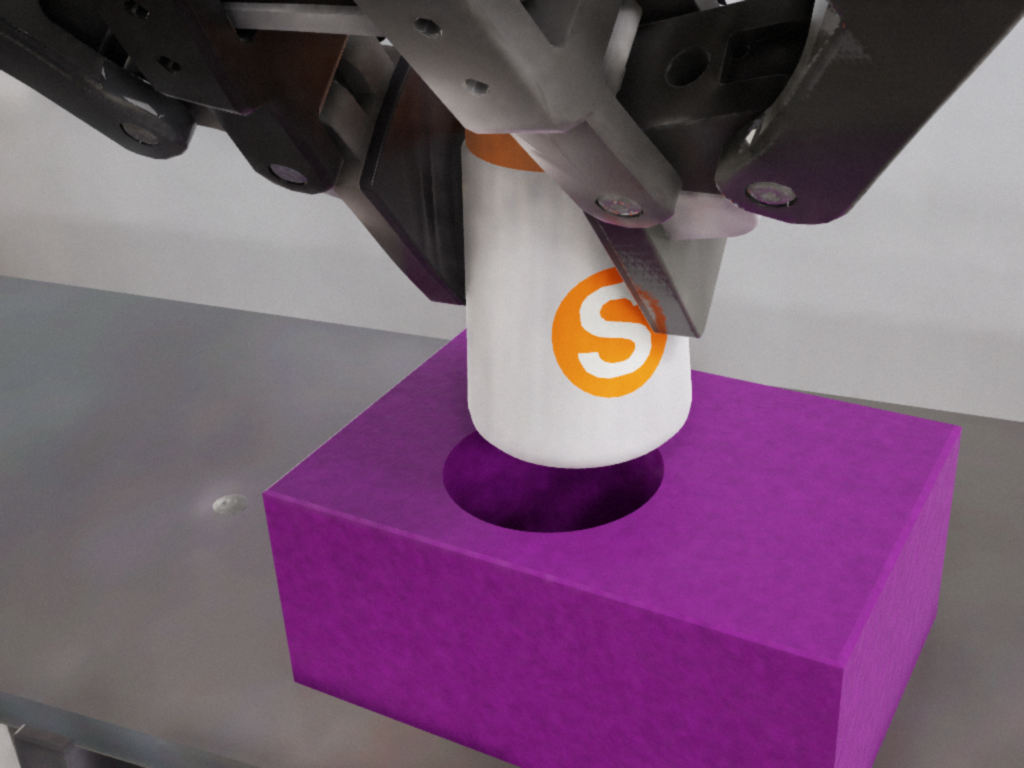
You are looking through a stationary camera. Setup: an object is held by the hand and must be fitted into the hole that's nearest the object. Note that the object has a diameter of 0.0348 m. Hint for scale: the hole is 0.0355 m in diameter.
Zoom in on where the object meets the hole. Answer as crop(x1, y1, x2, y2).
crop(210, 130, 760, 680)
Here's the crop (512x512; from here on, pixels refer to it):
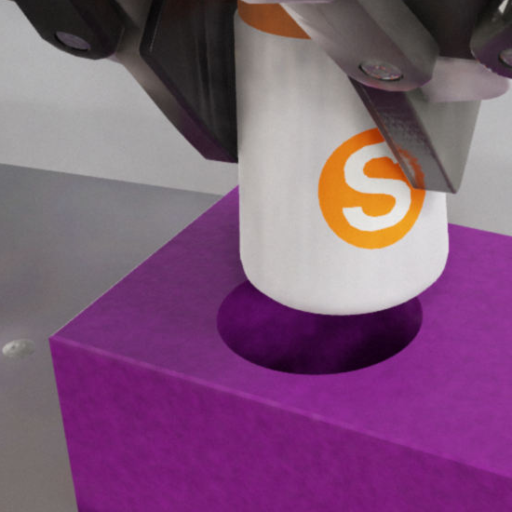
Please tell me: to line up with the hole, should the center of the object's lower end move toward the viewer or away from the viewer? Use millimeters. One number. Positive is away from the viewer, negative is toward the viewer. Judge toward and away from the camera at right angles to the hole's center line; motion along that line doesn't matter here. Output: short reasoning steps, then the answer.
Lower end at [344, 265], hole at [319, 314]
Gap along the axis ≈ 9.3 mm
Pushed straight in, it lands at [345, 312]
Its miss has a component of 1.3 px away from the viewer
Scale that way ≈ 3.16 px/mm
Offset = 1.3 / 3.16 = 0.4 mm
Answer: -0.4
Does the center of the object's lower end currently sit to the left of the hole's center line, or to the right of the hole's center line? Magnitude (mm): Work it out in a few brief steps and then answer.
Lower end at [344, 265], hole at [319, 314]
Gap along the axis ≈ 9.3 mm
Pushed straight in, it lands at [345, 312]
Its miss has a component of 26.7 px to the right
Scale that way ≈ 5.79 px/mm
Offset = 26.7 / 5.79 = 4.6 mm
Answer: right, 4.6 mm
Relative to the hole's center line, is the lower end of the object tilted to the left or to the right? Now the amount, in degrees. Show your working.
Lower end at [344, 265]
30 mm back along its center line: [338, 102]
If it were straight, that would be at [339, 101]
The difference has a component of 1.6 px to the left
At about 6.37 px/mm, that's 1.6 / 6.37 = 0.3 mm
Its upper end leans asin(0.3 / 30) = 1° that way, so its lower end points to the right
Answer: right, 1°
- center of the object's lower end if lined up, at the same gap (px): [317, 268]
